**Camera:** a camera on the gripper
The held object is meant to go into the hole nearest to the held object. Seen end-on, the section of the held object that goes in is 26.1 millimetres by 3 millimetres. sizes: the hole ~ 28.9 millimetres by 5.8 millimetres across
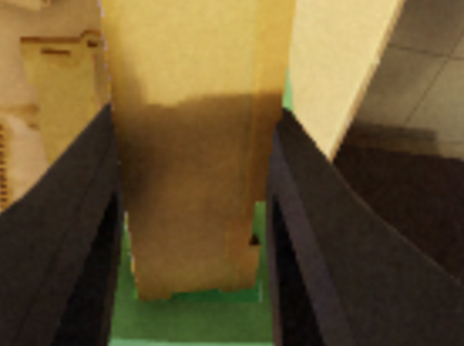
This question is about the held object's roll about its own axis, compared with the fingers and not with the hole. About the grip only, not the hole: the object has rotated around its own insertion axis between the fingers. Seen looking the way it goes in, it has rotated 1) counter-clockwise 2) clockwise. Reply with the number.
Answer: 1
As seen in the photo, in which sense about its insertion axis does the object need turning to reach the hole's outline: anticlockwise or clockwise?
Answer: clockwise
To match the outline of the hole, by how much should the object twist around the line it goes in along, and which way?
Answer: Clockwise, 10°.
